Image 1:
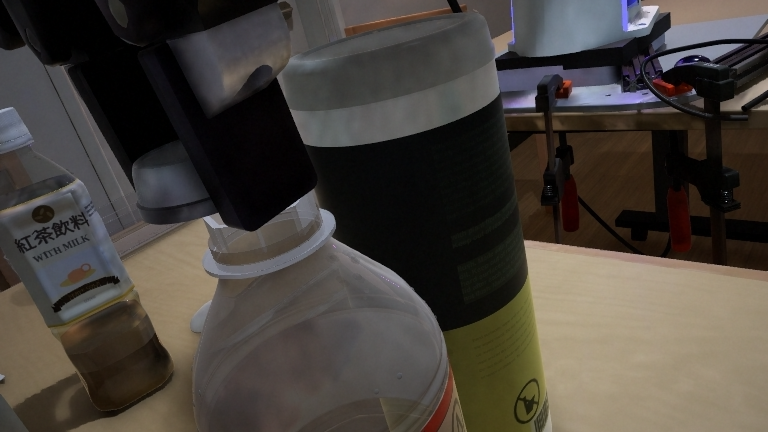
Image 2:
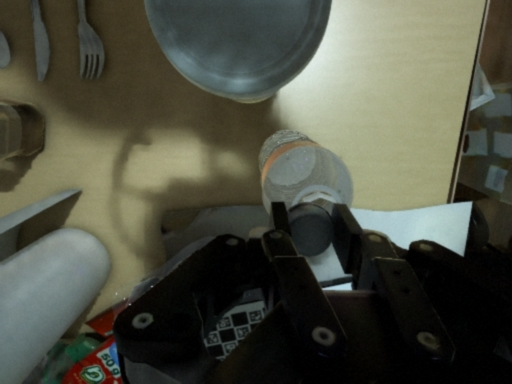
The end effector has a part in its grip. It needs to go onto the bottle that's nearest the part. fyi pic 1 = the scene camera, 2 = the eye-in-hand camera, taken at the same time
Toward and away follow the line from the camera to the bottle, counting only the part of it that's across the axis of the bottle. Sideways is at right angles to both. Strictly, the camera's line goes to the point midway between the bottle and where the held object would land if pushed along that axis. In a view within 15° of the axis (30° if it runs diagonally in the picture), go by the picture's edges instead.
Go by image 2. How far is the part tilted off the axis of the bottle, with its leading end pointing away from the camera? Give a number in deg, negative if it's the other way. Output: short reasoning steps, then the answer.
Leading end at [306, 227]
10 mm back along its center line: [309, 234]
If it were straight, that would be at [309, 234]
The difference has a component of 0.2 px nearer to the camera
At about 1.73 px/mm, that's 0.2 / 1.73 = 0.1 mm
Its back end leans asin(0.1 / 10) = 1° that way, so its leading end points further from the camera
Answer: 1
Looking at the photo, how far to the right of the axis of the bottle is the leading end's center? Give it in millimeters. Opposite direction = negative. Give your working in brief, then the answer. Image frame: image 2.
Leading end at [306, 227], bottle at [320, 215]
Gap along the axis ≈ 3.9 mm
Pushed straight on, it lands at [305, 224]
Its miss has a component of 17.3 px to the left
Scale that way ≈ 1.76 px/mm
Offset = 17.3 / 1.76 = 9.8 mm
Answer: -9.8
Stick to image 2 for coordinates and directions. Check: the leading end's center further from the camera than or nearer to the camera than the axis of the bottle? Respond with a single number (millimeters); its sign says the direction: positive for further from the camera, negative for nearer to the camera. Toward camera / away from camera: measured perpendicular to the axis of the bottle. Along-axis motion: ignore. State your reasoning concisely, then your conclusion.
Image 2: leading end at [306, 227], bottle at [320, 215]
Image 1: leading end at [210, 194], bottle at [256, 202]
Let g be the gap along the axis, d the offset away from image 2's camera, and s the offset to the right in image 2
s ≈ -9.8 mm
In image 2 it looks 2.0 mm out along the axis: 0.4 g + 0.92 d + 0.06 s = 2.0
In image 1 it looks 5.0 mm out along the axis: 0.95 g - 0.27 d - 0.16 s = 5.0
Solving: g = 3.9 mm, d = 1.1 mm
Answer: 1.1
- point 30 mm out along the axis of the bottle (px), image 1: [207, 69]
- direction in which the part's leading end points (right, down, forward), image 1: [0.22, 0.89, 0.39]
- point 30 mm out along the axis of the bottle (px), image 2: [332, 237]
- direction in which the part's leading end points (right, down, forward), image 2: [-0.01, -0.26, 0.97]
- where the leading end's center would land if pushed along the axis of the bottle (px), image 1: [216, 210]
